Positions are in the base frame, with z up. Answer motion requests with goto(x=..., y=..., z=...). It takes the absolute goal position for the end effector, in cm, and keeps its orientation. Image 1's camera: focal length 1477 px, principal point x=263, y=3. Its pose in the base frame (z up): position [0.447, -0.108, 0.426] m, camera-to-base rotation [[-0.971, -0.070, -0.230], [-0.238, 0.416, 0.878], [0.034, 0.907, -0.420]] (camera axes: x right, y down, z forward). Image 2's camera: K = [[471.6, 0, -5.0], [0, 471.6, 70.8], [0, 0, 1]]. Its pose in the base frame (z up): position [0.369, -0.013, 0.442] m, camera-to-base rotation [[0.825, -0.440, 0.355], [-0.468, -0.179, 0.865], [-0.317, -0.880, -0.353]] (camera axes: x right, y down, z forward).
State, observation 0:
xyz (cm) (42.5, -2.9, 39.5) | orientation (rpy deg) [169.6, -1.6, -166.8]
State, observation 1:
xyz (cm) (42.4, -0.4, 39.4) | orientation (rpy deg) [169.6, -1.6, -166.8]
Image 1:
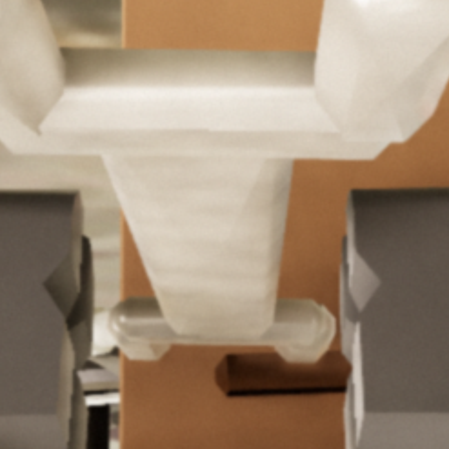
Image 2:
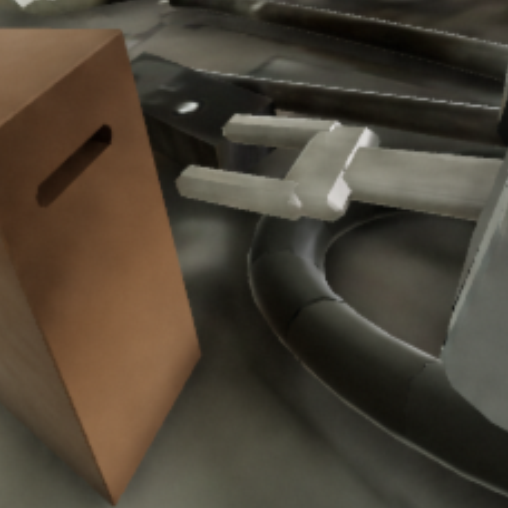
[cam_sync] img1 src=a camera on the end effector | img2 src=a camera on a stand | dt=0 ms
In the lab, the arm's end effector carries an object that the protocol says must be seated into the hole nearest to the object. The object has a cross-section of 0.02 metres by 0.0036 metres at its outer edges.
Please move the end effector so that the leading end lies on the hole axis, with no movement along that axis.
goto(x=41.5, y=-0.6, z=39.4)
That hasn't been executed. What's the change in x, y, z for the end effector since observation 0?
(-0.1, 2.5, -0.1)
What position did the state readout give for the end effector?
(42.4, -0.4, 39.4)
